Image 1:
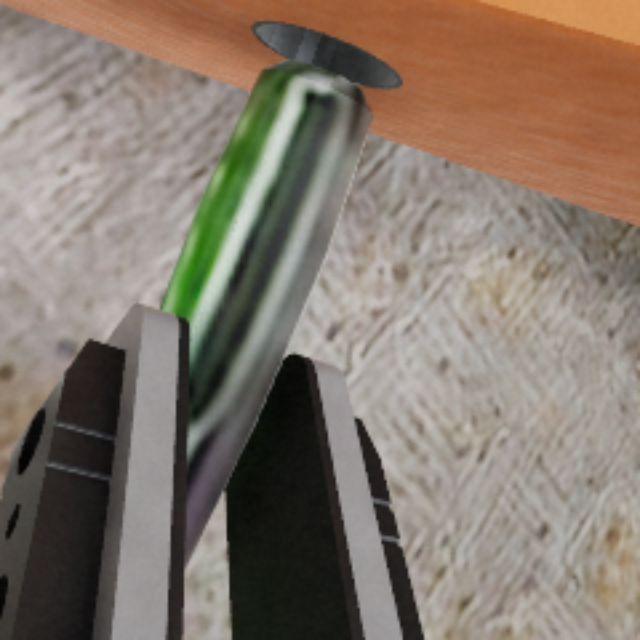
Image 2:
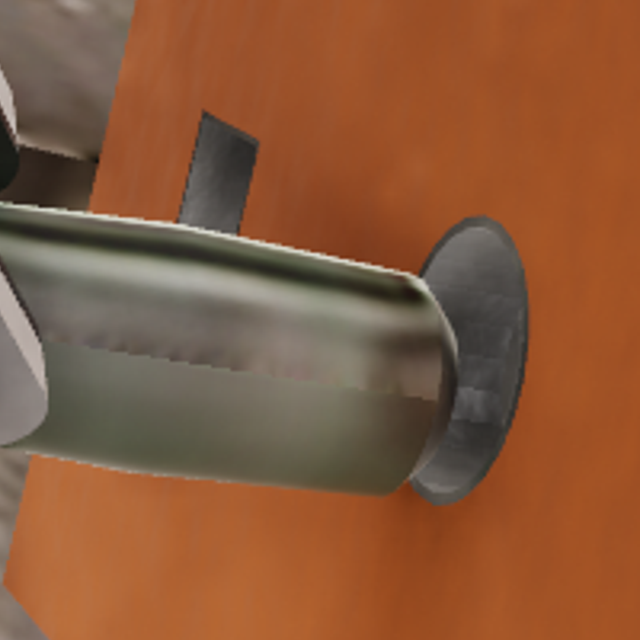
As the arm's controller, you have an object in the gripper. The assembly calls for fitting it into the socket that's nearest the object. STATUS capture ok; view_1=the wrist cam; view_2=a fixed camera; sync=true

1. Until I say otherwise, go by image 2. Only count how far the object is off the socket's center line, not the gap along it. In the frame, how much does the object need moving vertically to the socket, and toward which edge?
3 mm, toward the top edge

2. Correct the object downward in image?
No

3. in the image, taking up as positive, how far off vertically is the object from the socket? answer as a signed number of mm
-3 mm
